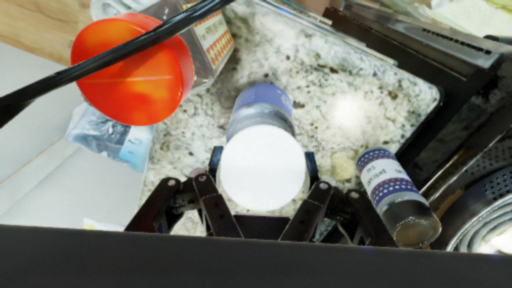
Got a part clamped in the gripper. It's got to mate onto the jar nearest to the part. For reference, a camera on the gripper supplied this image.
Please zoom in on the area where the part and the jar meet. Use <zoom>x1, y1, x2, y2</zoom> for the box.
<zoom>180, 80, 350, 250</zoom>
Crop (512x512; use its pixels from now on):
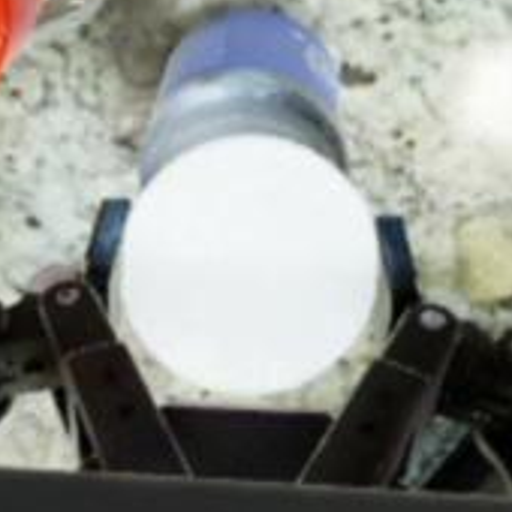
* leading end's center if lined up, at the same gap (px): (235, 258)
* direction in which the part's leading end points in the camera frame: [0.02, -0.10, 0.99]
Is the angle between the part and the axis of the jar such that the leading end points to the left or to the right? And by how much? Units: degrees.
0°
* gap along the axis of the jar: 25 mm
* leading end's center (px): (248, 260)
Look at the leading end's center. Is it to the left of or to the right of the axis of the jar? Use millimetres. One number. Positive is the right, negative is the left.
3
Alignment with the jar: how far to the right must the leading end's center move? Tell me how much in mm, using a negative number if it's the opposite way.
-3
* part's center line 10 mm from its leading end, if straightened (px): (247, 284)
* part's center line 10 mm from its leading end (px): (248, 267)
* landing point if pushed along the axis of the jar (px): (251, 207)
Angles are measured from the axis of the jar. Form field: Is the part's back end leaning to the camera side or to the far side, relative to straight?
The back end leans 27° to the camera side.
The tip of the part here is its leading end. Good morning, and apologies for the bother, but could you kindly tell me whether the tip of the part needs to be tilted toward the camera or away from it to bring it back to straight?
Toward
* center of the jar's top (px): (239, 205)
